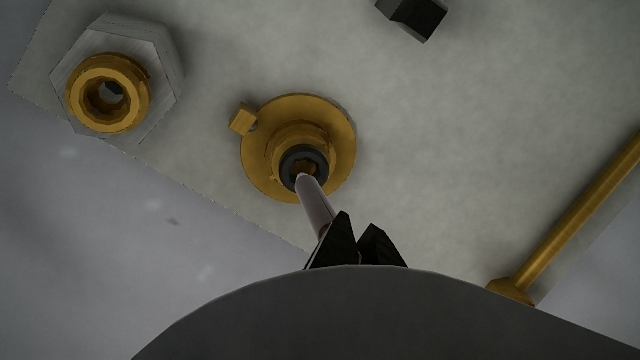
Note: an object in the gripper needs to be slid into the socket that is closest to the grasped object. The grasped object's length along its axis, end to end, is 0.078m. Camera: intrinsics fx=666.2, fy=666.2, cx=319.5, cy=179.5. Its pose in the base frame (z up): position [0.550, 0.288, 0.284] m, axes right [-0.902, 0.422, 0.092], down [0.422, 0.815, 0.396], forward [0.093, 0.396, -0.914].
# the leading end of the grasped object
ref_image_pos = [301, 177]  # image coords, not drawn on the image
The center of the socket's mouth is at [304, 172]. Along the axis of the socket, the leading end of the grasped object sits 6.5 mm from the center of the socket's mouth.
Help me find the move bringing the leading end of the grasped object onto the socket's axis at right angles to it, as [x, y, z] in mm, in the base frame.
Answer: [-0.8, 1.4, 0.0]

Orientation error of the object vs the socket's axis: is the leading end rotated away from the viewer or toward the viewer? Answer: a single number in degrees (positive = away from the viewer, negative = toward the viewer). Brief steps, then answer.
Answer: Leading end at [301, 177]
30 mm back along its center line: [315, 203]
If it were straight, that would be at [308, 216]
The difference has a component of 10.7 px toward the viewer
At about 2.99 px/mm, that's 10.7 / 2.99 = 3.6 mm
Its rear end leans asin(3.6 / 30) = 7° that way, so its leading end points away from the viewer
Answer: 7

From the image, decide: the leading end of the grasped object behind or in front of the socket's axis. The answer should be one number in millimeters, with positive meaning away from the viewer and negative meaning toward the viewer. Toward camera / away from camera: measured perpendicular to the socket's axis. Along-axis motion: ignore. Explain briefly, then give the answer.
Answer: Leading end at [301, 177], socket at [304, 172]
Gap along the axis ≈ 6.5 mm
Pushed straight in, it lands at [300, 170]
Its miss has a component of 2.8 px toward the viewer
Scale that way ≈ 2.63 px/mm
Offset = 2.8 / 2.63 = 1.1 mm
Answer: -1.1

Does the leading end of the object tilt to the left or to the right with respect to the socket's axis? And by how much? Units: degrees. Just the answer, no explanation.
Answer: Left, 5 deg

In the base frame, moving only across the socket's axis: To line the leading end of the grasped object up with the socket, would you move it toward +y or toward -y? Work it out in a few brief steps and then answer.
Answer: Move to the right ≈ 1.1 mm, along [-0.96, 0.28, 0.00]
Move away from the viewer ≈ 1.1 mm, along [0.28, 0.96, 0.00]
y: 1.1 × 0.28 + 1.1 × 0.96 = 1.4 mm
Answer: +y

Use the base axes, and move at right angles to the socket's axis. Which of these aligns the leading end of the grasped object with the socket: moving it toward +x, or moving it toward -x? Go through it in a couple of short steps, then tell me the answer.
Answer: Move to the right ≈ 1.1 mm, along [-0.96, 0.28, 0.00]
Move away from the viewer ≈ 1.1 mm, along [0.28, 0.96, 0.00]
x: 1.1 × -0.96 + 1.1 × 0.28 = -0.7 mm
Answer: -x
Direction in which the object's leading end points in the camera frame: [-0.16, -0.27, 0.95]
